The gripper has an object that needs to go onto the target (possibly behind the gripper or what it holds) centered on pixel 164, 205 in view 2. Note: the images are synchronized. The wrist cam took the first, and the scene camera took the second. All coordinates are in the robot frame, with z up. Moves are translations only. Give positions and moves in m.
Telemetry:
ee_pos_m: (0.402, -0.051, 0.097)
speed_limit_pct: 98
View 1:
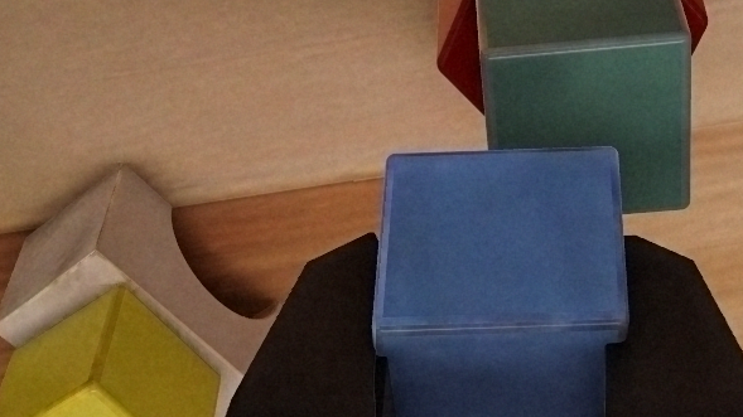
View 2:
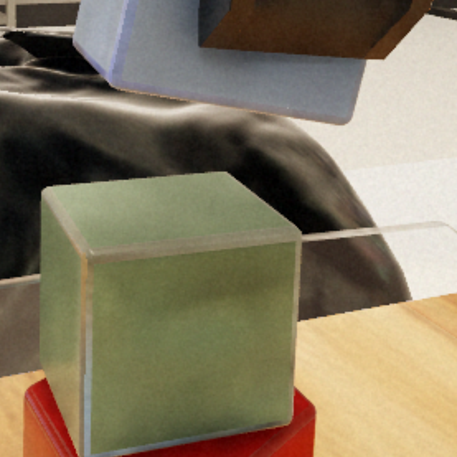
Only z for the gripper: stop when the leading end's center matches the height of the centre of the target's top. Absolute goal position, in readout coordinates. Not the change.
(0.402, -0.051, 0.077)
